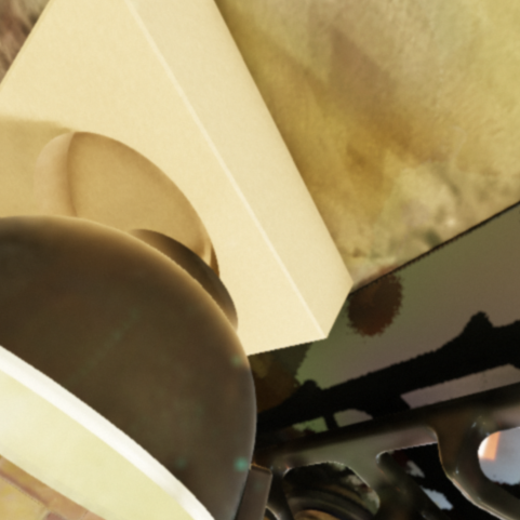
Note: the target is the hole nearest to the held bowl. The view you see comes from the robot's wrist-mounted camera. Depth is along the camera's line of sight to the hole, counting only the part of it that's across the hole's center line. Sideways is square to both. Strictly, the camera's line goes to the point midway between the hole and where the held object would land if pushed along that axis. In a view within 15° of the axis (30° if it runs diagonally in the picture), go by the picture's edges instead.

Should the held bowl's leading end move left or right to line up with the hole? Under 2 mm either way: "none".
Left
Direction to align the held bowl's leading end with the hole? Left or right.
Left
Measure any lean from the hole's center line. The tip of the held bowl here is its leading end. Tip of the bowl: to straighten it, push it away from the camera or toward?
Away
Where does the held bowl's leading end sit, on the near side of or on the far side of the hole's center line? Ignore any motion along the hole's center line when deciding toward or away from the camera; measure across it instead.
Near side
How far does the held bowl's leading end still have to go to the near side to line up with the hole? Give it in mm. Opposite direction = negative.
-37
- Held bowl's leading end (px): (172, 297)
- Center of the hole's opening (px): (126, 249)
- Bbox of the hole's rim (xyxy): [33, 132, 219, 332]
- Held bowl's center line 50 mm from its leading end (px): (82, 406)
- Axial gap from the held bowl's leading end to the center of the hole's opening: 30 mm
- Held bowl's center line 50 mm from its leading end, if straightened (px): (84, 401)
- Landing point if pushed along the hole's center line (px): (212, 250)
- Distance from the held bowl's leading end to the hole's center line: 44 mm
